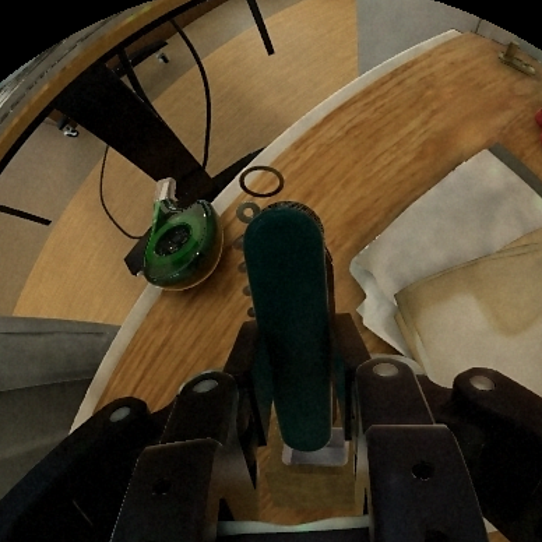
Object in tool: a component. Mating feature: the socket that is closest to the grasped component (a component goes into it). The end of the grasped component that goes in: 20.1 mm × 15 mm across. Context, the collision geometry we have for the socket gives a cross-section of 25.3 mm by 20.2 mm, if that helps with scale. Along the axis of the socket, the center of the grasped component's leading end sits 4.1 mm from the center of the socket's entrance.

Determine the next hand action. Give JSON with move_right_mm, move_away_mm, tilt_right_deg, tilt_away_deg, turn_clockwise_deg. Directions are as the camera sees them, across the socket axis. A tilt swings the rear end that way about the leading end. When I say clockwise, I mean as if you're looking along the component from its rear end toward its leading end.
{"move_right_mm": 3.0, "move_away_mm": 0.4, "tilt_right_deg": 1, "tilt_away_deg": 4, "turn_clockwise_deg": 2}
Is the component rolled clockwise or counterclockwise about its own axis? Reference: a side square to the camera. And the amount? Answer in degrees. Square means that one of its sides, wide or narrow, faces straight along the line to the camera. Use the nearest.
Clockwise, 8.9°
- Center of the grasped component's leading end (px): [308, 440]
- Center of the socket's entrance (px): [316, 445]
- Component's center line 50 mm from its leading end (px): [295, 337]
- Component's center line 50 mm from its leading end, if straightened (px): [296, 331]
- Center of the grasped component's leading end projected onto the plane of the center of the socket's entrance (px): [309, 446]
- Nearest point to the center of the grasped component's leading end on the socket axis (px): [315, 438]
